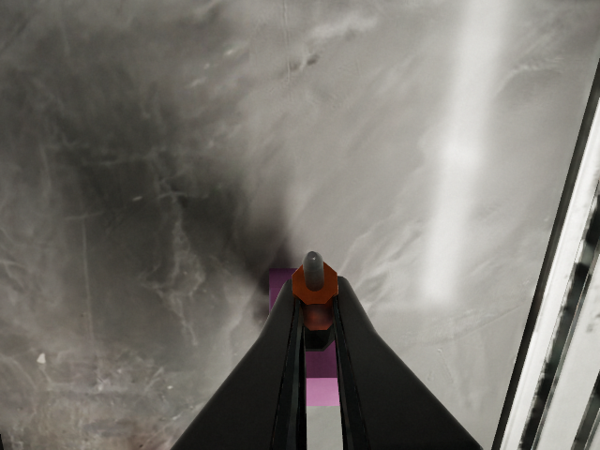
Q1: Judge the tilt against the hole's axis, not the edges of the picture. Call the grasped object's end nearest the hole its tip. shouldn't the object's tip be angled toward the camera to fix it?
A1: yes

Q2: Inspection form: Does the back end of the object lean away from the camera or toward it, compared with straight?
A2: The back end leans 8.3° toward the camera.

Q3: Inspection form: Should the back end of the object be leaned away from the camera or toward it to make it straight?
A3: The back end should be leaned 8.3° away from the camera.

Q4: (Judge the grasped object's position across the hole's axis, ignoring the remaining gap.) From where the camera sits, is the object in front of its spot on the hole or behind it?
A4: in front

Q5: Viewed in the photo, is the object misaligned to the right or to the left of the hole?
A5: Right

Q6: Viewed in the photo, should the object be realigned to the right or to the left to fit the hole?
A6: Left

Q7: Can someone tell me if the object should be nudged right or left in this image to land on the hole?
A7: It should be nudged left.

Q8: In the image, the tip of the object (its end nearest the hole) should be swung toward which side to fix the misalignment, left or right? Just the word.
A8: left

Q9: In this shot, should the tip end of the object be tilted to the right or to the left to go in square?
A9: It should be tilted to the left.

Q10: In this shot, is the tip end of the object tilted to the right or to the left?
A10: It's tilted to the right.
